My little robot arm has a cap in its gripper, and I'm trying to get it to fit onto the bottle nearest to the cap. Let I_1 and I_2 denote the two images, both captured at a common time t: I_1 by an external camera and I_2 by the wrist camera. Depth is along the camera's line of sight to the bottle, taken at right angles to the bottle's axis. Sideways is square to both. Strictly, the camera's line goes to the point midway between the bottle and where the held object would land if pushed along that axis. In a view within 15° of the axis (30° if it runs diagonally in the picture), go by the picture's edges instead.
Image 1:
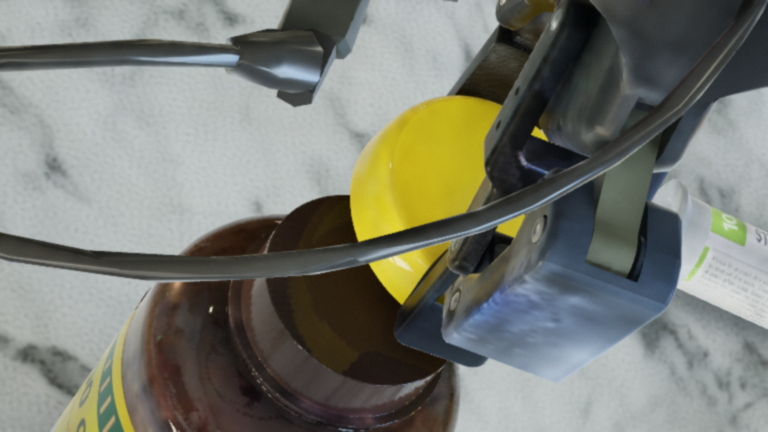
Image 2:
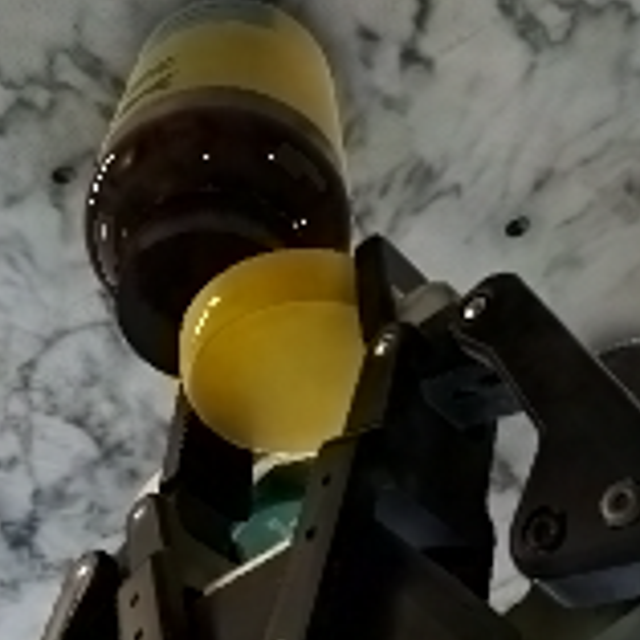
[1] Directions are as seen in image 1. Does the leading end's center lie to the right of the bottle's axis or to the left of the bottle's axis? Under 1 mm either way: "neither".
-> right
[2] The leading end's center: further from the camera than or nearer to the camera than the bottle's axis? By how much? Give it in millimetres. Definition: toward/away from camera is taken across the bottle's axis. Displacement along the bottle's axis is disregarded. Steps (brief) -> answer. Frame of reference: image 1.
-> Image 1: leading end at (458,228), bottle at (367,288)
Image 2: leading end at (297,339), bottle at (210,312)
Let g be the gap along the axis, d the offset away from image 1's camera, and s the offset to the right in image 1
s ≈ 7.3 mm
In image 1 it looks 23.6 mm out along the axis: 0.61 g + 0.79 d - 0.01 s = 23.6
In image 2 it looks 4.3 mm out along the axis: 0.6 g - 0.39 d + 0.7 s = 4.3
Solving: g = 12.1 mm, d = 20.6 mm
Answer: 20.6 mm further
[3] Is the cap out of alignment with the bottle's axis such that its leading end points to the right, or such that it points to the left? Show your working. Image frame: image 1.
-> Leading end at (458,228)
10 mm back along its center line: (481,209)
If it were straight, that would be at (476,206)
The difference has a component of 5.3 px to the right
At about 4.47 px/mm, that's 5.3 / 4.47 = 1.2 mm
Its rear end leans asin(1.2 / 10) = 7° that way, so its leading end points to the left
Answer: left
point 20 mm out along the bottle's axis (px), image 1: (402,245)
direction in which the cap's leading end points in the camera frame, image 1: [-0.49, 0.43, 0.76]
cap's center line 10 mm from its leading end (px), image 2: (301,369)
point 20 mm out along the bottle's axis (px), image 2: (205,363)
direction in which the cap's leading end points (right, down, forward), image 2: [-0.07, -0.64, 0.77]
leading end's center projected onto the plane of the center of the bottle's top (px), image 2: (295,310)
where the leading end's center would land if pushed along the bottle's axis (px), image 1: (436,253)
